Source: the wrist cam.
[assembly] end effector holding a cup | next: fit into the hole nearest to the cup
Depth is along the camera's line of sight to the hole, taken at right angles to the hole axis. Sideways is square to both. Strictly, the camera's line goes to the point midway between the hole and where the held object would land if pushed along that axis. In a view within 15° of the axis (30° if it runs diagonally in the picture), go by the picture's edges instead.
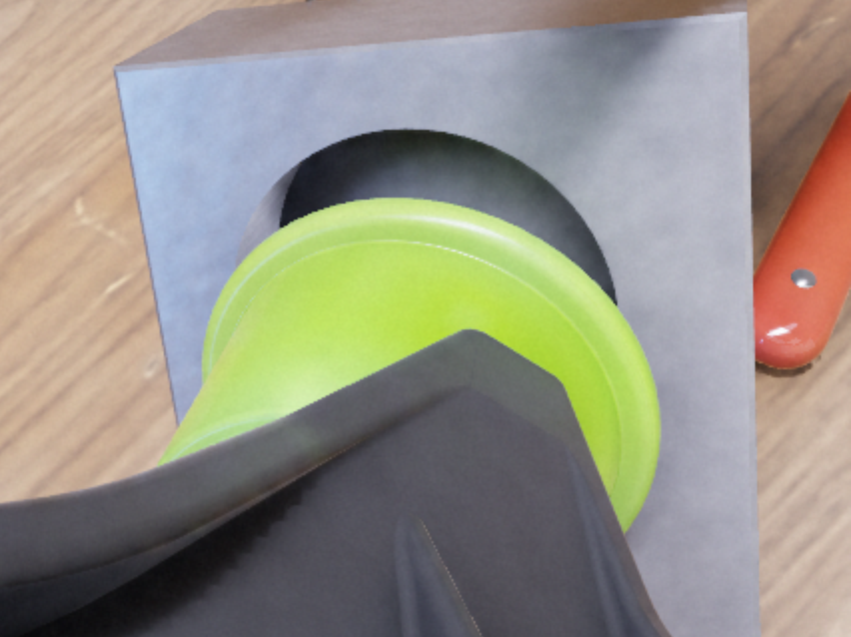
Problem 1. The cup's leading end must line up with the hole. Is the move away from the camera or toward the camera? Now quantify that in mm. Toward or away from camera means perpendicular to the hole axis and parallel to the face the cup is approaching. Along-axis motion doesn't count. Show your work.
Leading end at (421, 404), hole at (416, 317)
Gap along the axis ≈ 32.7 mm
Pushed straight in, it lands at (473, 294)
Its miss has a component of 46.2 px toward the camera
Scale that way ≈ 6.79 px/mm
Offset = 46.2 / 6.79 = 6.8 mm
=> away, 6.8 mm
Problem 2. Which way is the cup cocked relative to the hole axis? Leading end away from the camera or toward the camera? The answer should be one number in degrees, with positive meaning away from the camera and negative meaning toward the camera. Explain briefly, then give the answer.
Leading end at (421, 404)
10 mm back along its center line: (397, 455)
If it were straight, that would be at (401, 446)
The difference has a component of 9.5 px away from the camera
At about 8.18 px/mm, that's 9.5 / 8.18 = 1.2 mm
Its back end leans asin(1.2 / 10) = 7° that way, so its leading end points toward the camera
=> -7
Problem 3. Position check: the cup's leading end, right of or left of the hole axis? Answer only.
right
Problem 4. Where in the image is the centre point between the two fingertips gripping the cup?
(346, 471)
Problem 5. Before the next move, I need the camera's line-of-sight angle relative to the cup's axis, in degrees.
36°
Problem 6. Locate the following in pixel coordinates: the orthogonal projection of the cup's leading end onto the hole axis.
(354, 428)
